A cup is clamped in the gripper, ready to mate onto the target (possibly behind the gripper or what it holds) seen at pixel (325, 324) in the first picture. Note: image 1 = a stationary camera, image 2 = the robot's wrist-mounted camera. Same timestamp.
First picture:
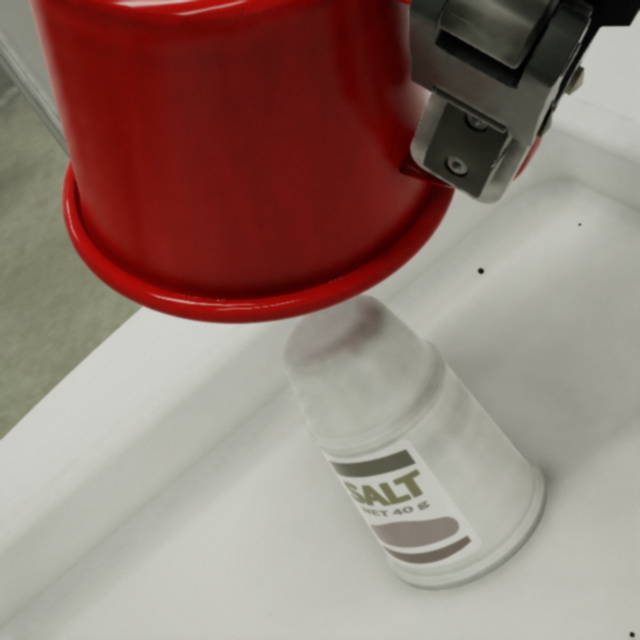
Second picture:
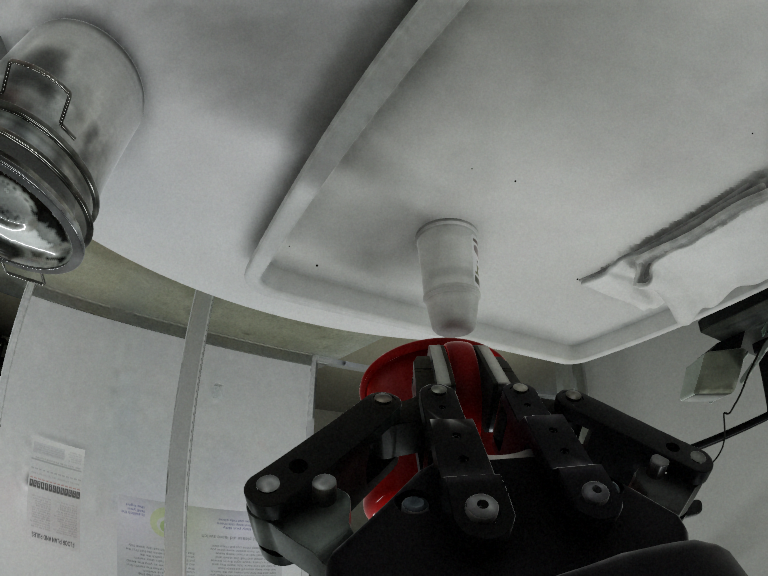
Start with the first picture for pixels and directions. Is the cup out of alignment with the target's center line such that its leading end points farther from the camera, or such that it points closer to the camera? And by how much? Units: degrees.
Farther, 20.8°
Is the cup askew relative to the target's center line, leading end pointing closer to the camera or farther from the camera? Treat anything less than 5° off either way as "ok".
Farther
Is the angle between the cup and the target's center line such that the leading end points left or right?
Left
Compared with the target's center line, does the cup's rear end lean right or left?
Right
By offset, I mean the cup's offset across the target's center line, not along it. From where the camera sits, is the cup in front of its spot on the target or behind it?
behind
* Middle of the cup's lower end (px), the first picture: (261, 181)
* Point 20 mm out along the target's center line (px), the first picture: (282, 263)
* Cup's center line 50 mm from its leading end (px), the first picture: (230, 9)
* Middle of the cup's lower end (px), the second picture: (436, 389)
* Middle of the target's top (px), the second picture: (454, 332)
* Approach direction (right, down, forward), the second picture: [0.02, -0.90, 0.45]
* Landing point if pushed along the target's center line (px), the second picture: (434, 334)
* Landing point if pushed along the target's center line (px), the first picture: (336, 291)
